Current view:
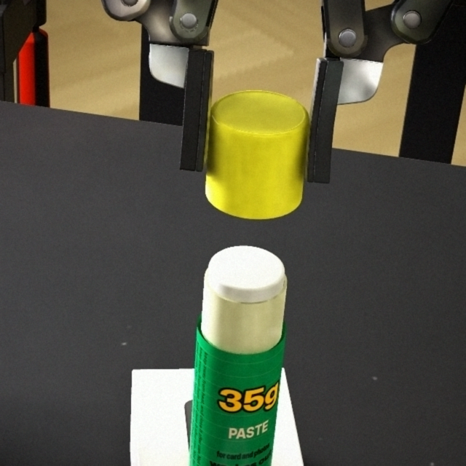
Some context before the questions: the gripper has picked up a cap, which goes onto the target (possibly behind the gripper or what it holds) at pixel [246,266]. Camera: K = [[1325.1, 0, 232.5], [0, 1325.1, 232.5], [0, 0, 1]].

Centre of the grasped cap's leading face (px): [253, 193]

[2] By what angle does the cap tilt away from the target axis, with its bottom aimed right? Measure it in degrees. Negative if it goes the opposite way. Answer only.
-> 0
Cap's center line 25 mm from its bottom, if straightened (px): [259, 124]
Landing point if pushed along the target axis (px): [247, 263]
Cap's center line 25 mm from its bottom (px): [259, 123]
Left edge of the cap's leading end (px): [205, 189]
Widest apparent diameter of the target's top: 77 px
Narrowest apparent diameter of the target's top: 45 px

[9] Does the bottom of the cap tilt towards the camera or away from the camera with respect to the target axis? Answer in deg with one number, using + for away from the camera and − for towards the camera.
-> -1
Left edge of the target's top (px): [208, 263]
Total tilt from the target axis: 1 deg
